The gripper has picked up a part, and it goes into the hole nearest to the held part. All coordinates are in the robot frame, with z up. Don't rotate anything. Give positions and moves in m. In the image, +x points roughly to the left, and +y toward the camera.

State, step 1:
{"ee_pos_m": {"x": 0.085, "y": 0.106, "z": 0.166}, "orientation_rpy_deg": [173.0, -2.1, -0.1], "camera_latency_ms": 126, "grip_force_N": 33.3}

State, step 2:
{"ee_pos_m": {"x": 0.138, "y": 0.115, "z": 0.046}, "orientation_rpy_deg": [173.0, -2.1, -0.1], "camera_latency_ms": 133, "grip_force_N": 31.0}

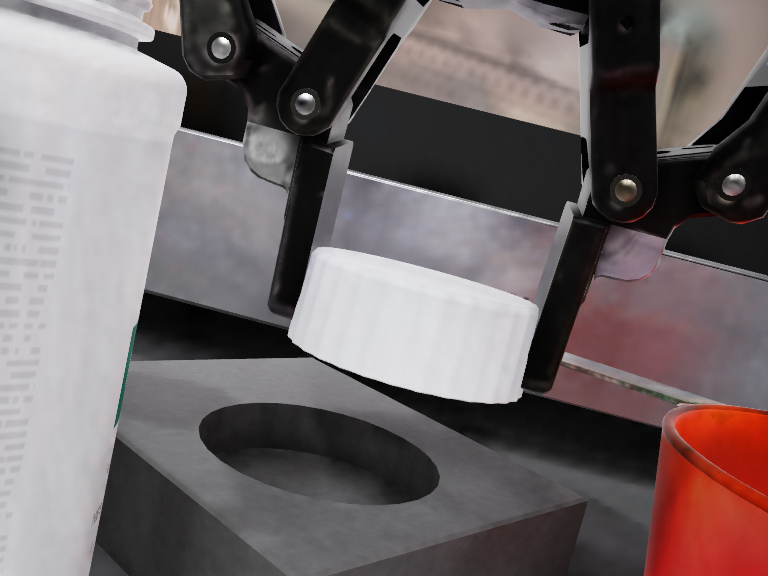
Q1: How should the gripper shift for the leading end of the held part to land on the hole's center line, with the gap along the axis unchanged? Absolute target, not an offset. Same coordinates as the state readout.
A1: {"x": 0.151, "y": 0.119, "z": 0.046}
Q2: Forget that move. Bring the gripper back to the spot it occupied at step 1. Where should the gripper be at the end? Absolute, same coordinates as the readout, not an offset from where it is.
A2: {"x": 0.085, "y": 0.106, "z": 0.166}
